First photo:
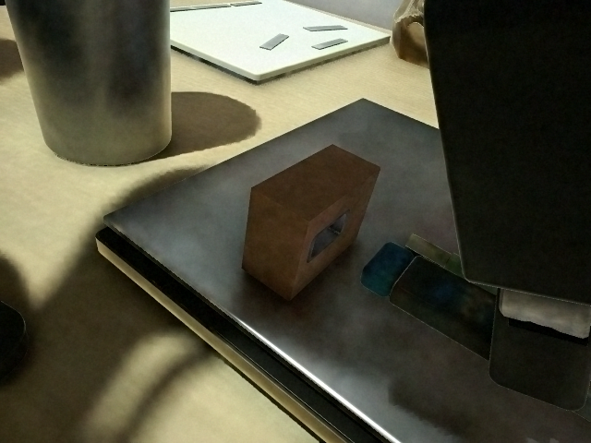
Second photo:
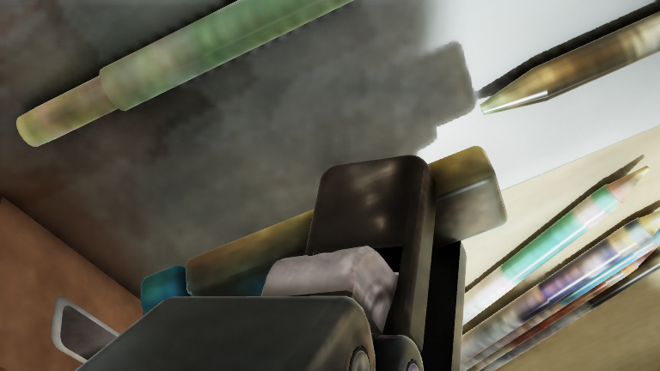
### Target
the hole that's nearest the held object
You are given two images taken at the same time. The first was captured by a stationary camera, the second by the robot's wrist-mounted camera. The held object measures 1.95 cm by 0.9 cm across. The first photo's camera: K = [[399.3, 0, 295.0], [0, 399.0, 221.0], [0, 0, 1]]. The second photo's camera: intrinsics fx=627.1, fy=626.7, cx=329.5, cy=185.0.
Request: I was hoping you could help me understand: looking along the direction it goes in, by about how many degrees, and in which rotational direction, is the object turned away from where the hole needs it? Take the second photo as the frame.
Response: 4° counterclockwise
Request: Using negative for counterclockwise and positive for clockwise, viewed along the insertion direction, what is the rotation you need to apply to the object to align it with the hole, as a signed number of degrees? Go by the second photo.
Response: +4°
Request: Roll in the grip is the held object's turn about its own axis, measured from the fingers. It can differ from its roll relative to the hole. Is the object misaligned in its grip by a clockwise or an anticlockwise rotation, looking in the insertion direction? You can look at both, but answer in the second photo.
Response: Anticlockwise
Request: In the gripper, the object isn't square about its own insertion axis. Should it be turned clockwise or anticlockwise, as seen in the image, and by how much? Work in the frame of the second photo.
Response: clockwise, 9°
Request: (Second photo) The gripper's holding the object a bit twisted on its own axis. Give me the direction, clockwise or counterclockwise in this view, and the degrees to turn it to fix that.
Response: Clockwise, 9°
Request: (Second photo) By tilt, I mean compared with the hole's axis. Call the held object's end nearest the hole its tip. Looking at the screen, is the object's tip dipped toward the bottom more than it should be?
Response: No
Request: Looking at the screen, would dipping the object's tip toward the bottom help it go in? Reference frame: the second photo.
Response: Yes
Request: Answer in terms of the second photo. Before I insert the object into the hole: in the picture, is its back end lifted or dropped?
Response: Dropped
